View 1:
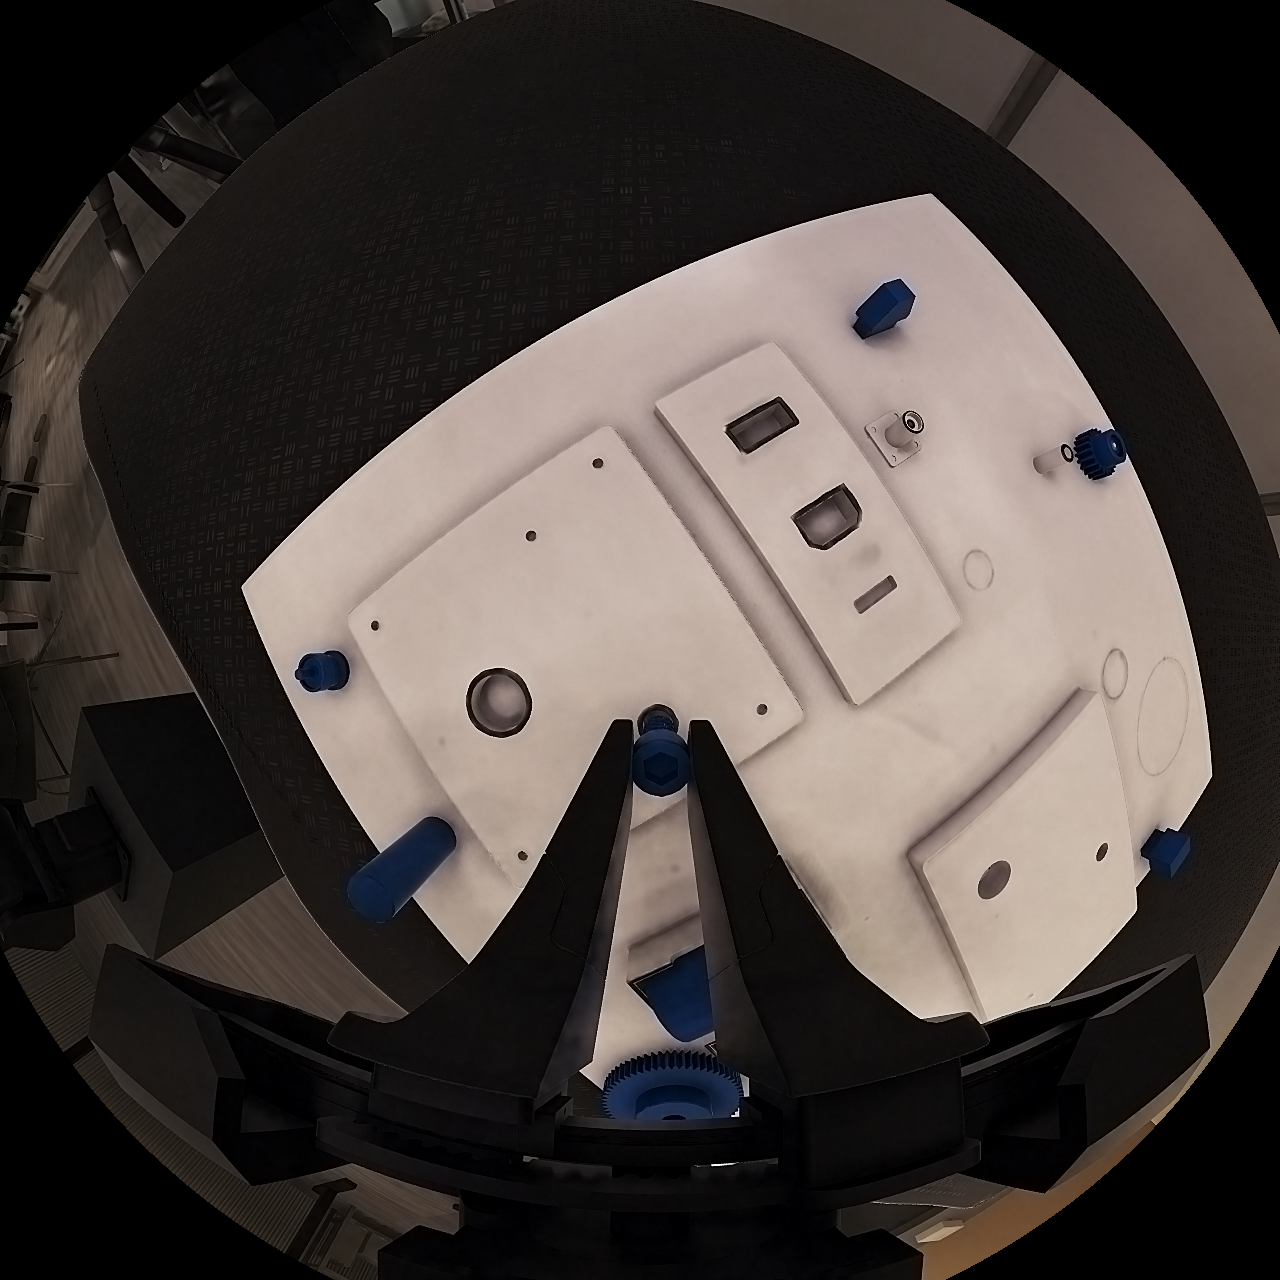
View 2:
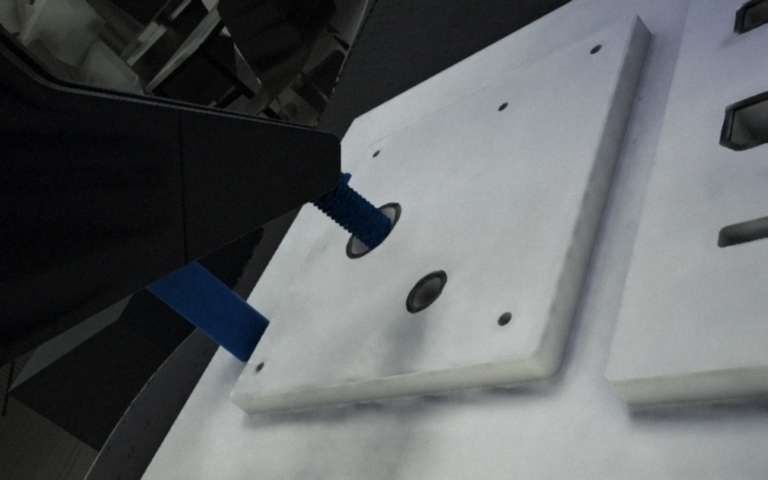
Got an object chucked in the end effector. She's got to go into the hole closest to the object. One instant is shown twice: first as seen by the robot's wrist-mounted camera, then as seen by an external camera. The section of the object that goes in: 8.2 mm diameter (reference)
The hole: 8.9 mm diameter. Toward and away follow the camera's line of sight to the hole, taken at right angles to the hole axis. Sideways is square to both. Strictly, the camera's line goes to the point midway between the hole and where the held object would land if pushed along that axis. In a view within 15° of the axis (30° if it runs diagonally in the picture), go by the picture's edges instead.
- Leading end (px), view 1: [659, 730]
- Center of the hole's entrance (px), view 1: [657, 725]
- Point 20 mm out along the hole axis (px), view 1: [658, 739]
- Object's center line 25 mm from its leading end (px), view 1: [660, 764]
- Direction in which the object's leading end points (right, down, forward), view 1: [0.03, -0.11, 0.99]
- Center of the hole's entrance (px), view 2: [425, 291]
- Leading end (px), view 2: [380, 233]
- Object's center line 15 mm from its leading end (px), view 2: [330, 195]
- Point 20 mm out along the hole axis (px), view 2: [369, 237]
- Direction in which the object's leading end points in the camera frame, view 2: [0.72, 0.56, 0.41]
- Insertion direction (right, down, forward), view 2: [0.66, 0.63, 0.40]
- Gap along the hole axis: 19 mm
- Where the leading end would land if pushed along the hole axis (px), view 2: [432, 284]
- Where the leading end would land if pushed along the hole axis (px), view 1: [658, 717]

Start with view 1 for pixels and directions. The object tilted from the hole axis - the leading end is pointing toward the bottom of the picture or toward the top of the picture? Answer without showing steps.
Up

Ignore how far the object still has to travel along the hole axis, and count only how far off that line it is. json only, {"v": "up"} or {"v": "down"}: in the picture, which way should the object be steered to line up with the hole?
{"v": "down"}

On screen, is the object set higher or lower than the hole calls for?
higher
